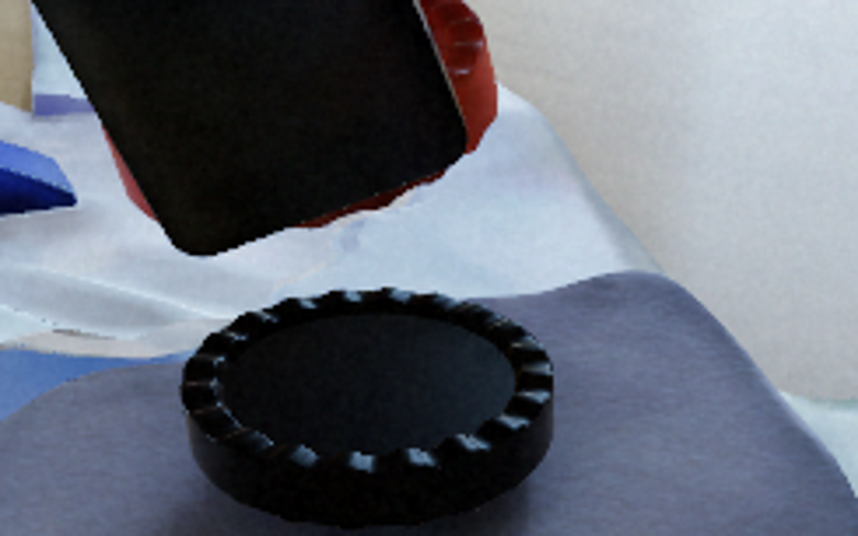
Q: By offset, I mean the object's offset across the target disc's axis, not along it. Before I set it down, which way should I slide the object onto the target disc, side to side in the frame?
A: Right
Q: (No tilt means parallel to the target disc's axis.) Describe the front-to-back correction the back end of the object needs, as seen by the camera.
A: Leaning away from the camera
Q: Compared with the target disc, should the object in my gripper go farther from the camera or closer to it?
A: It should go closer to the camera.
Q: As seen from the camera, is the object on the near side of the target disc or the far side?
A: far
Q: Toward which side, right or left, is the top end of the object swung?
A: left
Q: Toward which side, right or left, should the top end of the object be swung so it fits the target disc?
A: right
